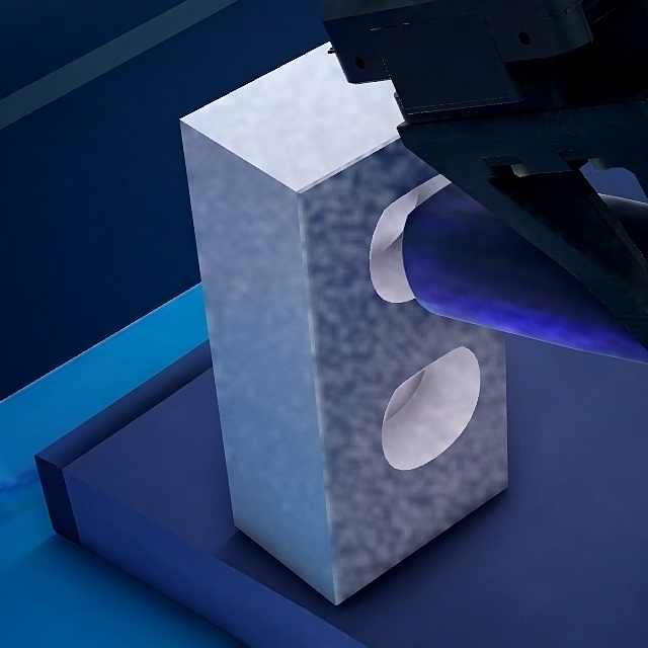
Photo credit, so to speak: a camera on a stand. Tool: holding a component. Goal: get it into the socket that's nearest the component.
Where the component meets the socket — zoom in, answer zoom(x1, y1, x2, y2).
zoom(340, 80, 630, 370)
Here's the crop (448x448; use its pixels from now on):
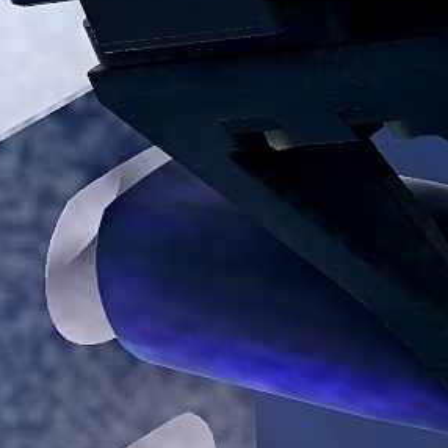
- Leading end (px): x=171, y=251
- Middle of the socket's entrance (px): x=128, y=240
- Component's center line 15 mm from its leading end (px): x=244, y=266
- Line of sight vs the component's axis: 46 degrees
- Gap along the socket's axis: 6.2 mm
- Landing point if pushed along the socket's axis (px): x=143, y=234
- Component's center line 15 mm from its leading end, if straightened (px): x=242, y=293

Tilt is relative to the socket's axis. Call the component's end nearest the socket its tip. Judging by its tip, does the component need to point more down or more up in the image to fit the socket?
up

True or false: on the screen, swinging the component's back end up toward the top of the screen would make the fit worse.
True

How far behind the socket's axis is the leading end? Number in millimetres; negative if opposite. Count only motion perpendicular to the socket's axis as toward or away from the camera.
2.3

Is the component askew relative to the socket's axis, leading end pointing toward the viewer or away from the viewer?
Away
